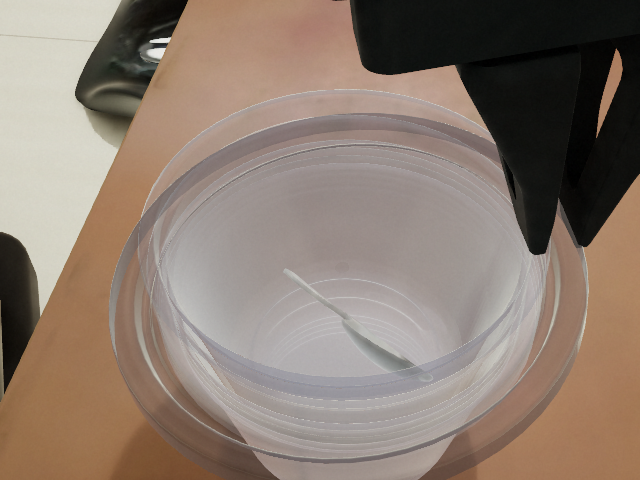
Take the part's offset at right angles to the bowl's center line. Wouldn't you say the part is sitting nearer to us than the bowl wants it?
Yes
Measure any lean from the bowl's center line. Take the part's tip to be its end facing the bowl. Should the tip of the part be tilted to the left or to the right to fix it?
The tip should be tilted to the left.
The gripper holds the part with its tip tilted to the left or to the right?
The tip is tilted to the right.
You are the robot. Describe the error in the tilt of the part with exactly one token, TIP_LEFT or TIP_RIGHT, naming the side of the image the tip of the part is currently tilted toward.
TIP_RIGHT
